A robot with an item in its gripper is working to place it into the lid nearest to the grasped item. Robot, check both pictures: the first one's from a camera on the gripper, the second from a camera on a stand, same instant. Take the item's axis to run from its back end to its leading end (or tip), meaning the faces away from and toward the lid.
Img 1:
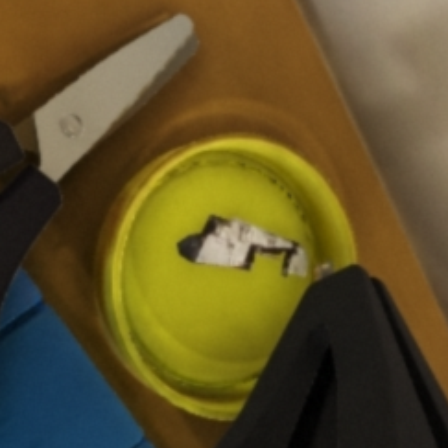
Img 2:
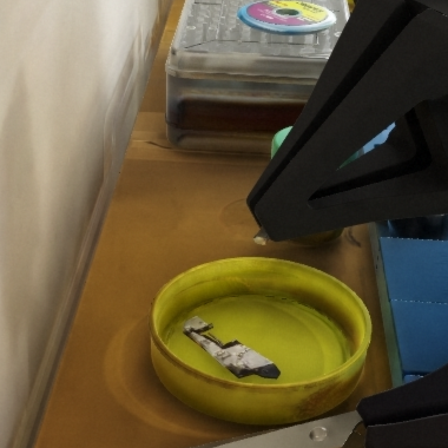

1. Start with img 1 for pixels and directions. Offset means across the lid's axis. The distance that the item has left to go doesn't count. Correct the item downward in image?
Yes
